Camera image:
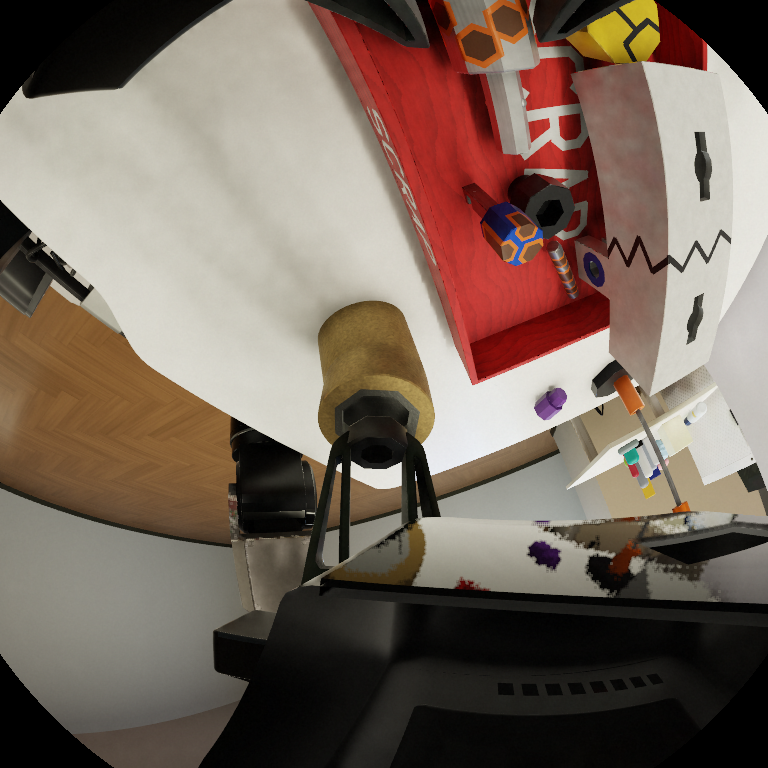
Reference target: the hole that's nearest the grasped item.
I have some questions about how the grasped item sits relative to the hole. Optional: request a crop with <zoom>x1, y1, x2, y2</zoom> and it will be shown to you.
<zoom>330, 370, 460, 500</zoom>
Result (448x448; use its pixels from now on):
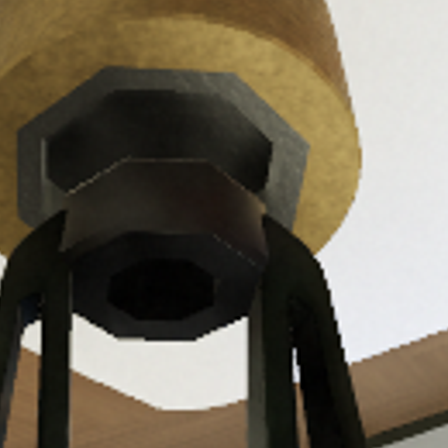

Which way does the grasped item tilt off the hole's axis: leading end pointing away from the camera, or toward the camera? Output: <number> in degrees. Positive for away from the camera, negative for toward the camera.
-6.7

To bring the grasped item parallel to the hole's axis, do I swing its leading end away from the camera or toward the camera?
away

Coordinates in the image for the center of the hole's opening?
(160, 182)

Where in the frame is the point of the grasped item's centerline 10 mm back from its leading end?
(162, 284)

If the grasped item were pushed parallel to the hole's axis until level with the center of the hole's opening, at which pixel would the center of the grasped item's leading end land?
(160, 194)

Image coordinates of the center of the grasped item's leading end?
(161, 218)

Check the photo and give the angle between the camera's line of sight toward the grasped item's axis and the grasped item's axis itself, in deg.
51.6°

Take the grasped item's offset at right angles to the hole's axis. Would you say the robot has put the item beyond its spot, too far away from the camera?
Yes

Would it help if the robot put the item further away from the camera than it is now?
No

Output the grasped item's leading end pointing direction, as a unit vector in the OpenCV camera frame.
[-0.03, -0.68, 0.73]
